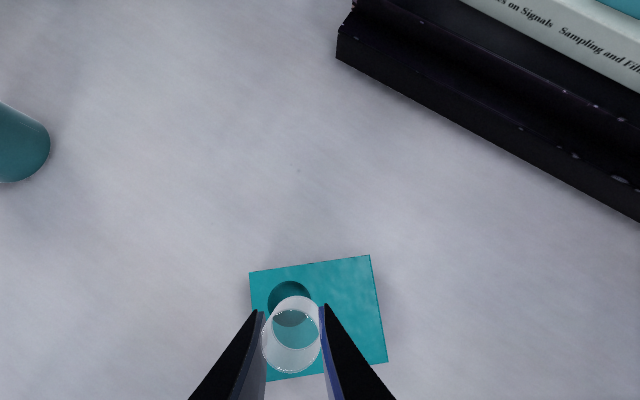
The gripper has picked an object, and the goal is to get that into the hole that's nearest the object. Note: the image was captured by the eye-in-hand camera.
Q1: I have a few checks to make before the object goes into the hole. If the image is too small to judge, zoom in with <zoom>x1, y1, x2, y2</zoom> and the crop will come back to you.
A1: <zoom>240, 260, 350, 370</zoom>
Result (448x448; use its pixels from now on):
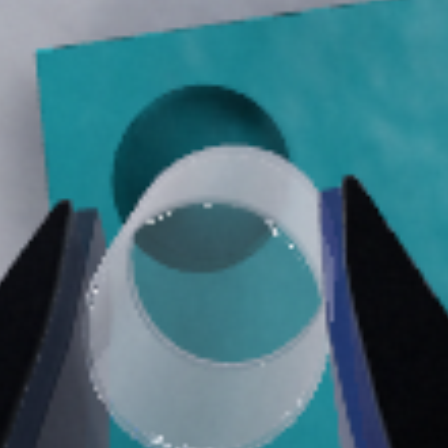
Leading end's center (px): (231, 255)
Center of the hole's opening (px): (201, 177)
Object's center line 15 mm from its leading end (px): (217, 295)
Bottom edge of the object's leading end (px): (230, 369)
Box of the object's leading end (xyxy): [125, 145, 337, 369]
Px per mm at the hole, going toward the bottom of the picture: 8.6
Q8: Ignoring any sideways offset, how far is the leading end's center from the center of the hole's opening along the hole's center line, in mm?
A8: Hard to tell from nearly end-on: about 26 to 43 mm. A side view would settle it.
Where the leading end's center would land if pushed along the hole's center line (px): (247, 211)
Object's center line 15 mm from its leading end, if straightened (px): (220, 286)
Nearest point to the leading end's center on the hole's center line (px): (175, 213)
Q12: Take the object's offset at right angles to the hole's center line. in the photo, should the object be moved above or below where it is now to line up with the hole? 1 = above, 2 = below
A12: 1
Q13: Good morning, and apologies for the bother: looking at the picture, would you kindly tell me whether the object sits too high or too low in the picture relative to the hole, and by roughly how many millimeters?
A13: Too low, by 3.9 mm
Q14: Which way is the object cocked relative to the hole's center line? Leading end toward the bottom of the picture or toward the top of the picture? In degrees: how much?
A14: 3 degrees up
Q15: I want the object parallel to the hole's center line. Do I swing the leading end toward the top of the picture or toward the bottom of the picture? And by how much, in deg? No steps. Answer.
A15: 3 degrees down
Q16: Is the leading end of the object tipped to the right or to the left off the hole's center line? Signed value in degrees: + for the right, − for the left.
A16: 1
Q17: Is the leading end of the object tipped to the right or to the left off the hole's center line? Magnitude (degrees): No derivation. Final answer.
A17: 1 degree right
